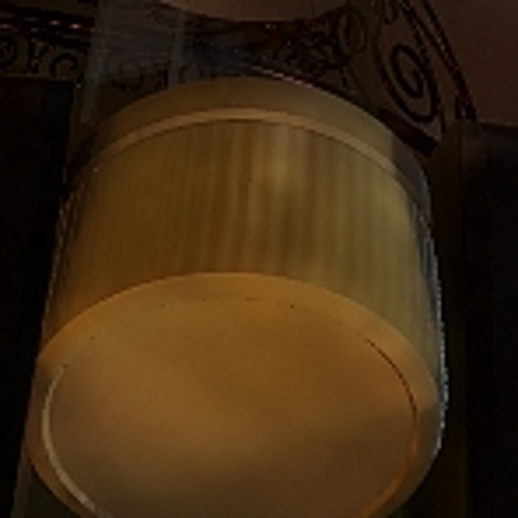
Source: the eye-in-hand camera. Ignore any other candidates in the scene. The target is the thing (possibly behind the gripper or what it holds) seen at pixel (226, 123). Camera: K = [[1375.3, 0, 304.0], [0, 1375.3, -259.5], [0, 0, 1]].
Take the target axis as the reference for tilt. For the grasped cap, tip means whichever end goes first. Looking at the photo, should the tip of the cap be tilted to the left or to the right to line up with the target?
To the right.

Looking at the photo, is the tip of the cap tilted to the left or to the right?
To the left.

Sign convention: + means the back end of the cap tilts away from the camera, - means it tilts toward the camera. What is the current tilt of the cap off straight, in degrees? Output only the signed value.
-27

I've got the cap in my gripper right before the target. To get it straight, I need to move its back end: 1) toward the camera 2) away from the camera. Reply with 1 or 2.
2

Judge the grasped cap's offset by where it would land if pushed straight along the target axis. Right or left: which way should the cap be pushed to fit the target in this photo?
It should be pushed to the left.

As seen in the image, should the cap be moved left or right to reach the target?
Left

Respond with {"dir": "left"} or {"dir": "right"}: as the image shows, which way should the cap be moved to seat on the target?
{"dir": "left"}
